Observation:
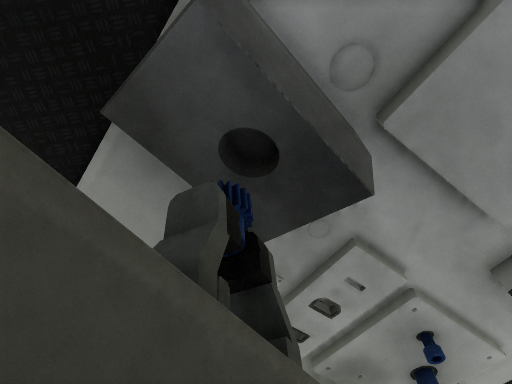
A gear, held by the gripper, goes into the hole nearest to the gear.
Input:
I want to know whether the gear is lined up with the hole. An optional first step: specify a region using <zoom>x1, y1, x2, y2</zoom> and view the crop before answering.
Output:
<zoom>170, 90, 310, 230</zoom>
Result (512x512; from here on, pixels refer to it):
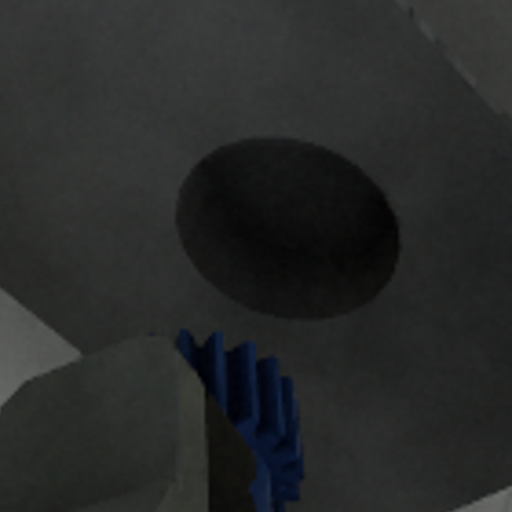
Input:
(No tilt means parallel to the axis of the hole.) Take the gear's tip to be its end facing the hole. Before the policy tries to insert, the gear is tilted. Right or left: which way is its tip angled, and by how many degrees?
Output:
Left, 15 degrees
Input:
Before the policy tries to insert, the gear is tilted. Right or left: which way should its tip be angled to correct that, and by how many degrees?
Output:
Right, 15 degrees
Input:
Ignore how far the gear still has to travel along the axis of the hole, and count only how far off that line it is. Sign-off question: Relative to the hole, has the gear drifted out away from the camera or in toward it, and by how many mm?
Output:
Out away from the camera, 10.5 mm
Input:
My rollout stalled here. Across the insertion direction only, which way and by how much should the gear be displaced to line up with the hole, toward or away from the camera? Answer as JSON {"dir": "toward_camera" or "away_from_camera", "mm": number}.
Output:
{"dir": "toward_camera", "mm": 10.5}
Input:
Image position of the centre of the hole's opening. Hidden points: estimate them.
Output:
[286, 234]
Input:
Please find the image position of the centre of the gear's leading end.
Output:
[190, 406]
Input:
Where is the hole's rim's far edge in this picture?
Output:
[258, 312]
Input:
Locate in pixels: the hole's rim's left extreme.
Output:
[177, 195]
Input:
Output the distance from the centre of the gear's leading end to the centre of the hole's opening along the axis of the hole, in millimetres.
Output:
18.6 mm
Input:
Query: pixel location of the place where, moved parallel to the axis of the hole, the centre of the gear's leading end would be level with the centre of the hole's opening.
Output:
[232, 290]
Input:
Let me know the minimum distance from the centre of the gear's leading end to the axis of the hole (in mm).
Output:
11.2 mm
